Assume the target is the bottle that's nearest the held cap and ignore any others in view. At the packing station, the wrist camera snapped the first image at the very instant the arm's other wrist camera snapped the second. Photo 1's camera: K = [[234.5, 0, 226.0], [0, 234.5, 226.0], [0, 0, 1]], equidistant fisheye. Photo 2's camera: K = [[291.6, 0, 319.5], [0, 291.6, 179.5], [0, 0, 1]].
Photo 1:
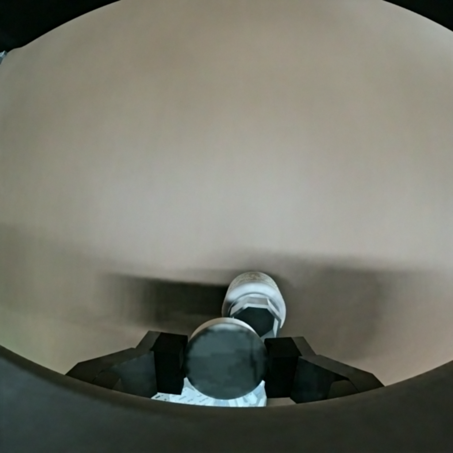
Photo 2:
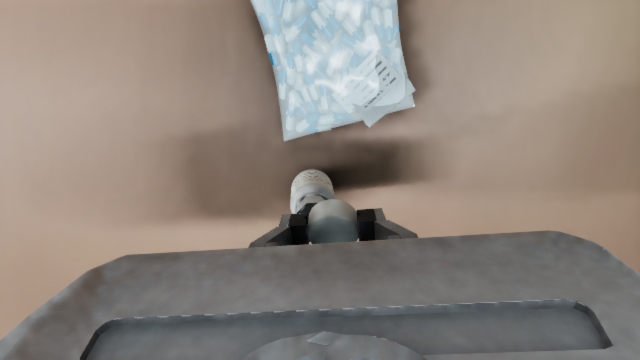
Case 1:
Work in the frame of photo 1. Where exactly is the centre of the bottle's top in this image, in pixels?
(254, 328)
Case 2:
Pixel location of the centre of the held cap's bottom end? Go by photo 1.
(224, 352)
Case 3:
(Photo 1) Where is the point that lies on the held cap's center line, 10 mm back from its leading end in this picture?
(225, 360)
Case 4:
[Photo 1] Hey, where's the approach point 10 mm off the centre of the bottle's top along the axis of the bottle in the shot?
(254, 338)
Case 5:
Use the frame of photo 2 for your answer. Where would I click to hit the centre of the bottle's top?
(314, 218)
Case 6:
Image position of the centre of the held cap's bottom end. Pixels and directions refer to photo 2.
(333, 217)
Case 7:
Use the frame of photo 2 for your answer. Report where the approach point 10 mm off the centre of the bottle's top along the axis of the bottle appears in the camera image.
(315, 226)
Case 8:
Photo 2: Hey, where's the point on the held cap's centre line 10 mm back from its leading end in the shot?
(333, 229)
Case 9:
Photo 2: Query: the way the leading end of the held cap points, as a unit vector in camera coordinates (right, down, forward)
[0.05, -0.58, 0.81]
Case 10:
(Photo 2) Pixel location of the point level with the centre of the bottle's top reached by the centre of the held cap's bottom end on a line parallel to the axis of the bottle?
(331, 208)
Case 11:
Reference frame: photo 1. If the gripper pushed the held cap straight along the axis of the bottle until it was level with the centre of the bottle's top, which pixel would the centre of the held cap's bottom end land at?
(227, 338)
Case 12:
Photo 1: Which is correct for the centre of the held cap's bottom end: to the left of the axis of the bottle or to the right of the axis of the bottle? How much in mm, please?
11.4 mm left
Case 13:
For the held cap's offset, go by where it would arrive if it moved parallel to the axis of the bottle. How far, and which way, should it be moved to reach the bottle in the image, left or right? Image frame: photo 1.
11.4 mm right
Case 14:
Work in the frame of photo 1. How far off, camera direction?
6.4 mm too far from the camera.
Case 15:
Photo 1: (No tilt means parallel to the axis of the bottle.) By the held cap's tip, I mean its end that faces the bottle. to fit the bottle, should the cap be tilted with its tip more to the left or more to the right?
right
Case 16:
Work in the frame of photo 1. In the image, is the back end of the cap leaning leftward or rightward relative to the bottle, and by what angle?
Rightward, 6.9°
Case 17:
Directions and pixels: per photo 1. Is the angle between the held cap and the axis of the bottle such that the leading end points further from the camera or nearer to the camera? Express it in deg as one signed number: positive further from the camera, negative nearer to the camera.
13.9
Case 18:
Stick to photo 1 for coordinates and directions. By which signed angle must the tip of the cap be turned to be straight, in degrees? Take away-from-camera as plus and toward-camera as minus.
-13.9°
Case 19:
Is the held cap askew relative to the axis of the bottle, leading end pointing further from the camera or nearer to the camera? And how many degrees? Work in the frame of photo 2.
13.6° nearer
